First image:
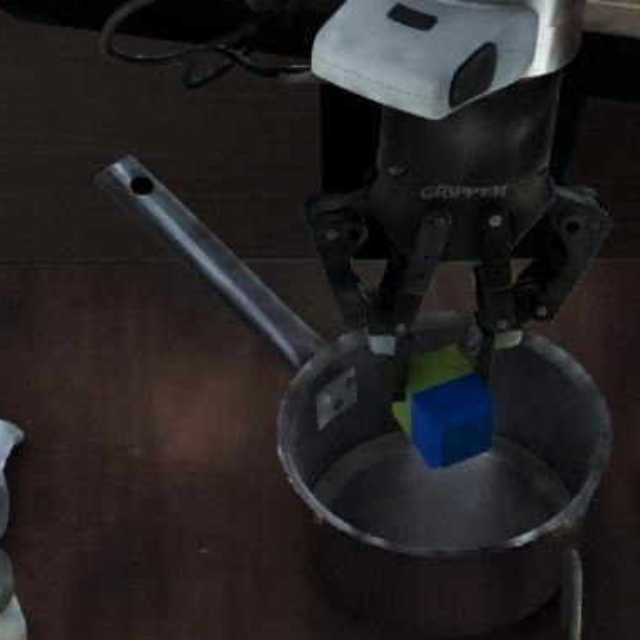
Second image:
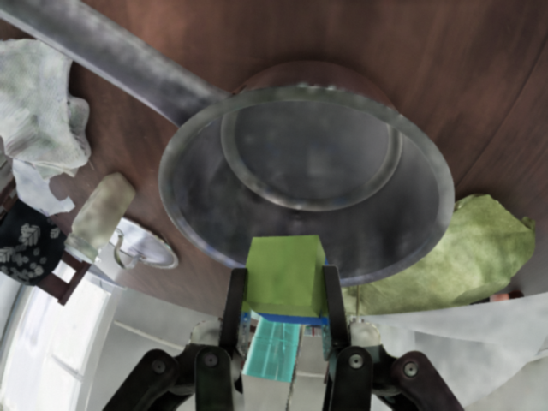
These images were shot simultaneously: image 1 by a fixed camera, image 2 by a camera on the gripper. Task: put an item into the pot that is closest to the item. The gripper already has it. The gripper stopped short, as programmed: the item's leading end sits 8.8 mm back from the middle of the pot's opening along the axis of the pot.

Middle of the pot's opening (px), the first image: (443, 430)
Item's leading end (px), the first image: (443, 430)
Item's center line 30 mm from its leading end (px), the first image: (443, 387)
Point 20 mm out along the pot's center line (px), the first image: (443, 401)
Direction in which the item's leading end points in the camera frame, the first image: [0.09, 0.67, 0.73]
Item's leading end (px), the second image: (295, 256)
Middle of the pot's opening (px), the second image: (301, 234)
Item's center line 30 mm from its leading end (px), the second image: (286, 311)
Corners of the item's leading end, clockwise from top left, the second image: (252, 237), (318, 234), (331, 271), (279, 271)
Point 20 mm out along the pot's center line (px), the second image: (296, 269)
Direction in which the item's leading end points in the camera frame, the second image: [0.18, -0.77, 0.61]
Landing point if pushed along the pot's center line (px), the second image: (297, 242)
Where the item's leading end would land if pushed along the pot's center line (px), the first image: (443, 443)

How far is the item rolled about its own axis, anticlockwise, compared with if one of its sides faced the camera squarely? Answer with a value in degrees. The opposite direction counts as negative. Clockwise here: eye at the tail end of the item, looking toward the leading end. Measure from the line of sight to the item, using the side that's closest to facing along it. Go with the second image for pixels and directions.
19

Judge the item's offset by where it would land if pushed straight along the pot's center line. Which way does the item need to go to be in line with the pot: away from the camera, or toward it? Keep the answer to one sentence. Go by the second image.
It needs to go toward the camera.

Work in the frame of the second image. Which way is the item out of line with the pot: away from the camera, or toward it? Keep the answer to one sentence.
It is out of line away from the camera.

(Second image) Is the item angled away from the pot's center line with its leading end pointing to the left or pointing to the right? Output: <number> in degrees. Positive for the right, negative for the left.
1

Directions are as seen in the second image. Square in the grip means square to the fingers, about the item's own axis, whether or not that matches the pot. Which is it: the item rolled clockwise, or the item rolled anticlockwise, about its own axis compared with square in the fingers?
Anticlockwise
